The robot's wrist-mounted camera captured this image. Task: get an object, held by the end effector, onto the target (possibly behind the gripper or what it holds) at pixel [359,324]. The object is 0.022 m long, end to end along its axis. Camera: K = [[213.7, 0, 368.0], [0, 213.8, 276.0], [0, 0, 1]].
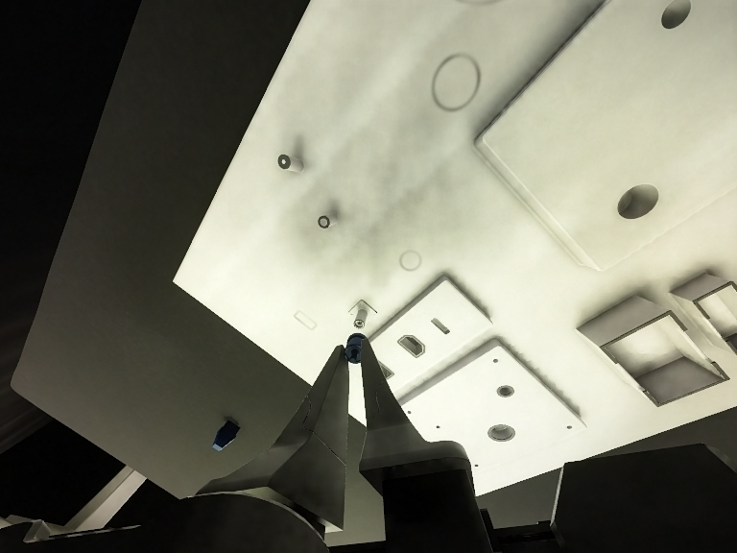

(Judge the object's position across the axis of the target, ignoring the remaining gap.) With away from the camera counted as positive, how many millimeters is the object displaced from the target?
1.6 mm
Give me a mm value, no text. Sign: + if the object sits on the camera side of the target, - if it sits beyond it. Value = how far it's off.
-1.6
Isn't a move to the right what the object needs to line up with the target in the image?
No
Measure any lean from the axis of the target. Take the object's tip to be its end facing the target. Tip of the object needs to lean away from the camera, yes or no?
No
